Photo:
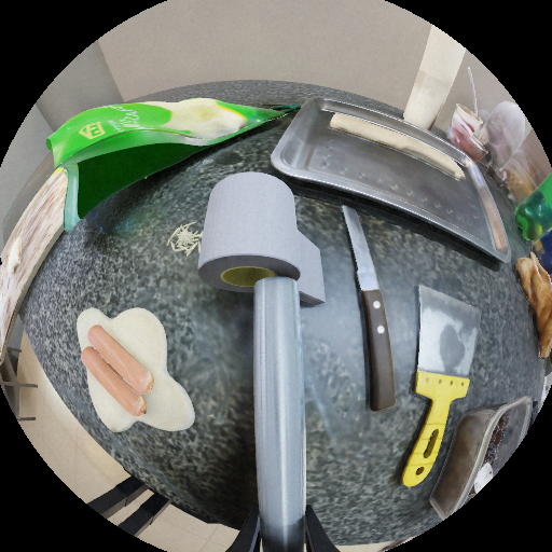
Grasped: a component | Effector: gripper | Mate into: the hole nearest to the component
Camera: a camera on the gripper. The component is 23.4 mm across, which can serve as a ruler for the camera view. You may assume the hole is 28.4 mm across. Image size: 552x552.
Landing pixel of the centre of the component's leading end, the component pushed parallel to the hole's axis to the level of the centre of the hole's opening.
[276, 277]
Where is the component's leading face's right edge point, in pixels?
[298, 285]
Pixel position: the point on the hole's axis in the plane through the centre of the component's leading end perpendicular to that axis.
[248, 286]
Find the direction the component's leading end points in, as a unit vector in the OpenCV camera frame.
[-0.02, -0.90, 0.44]
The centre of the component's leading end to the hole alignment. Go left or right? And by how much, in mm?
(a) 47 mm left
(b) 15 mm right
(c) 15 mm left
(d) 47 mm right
c
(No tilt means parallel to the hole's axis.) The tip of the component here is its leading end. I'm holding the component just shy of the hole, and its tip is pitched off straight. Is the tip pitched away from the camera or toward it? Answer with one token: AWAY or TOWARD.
AWAY
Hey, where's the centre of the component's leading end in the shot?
[276, 285]
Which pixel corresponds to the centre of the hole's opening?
[249, 278]
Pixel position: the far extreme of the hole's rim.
[250, 286]
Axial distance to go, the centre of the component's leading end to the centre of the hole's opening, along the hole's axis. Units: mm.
5 mm
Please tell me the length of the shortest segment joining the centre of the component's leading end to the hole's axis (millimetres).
15 mm
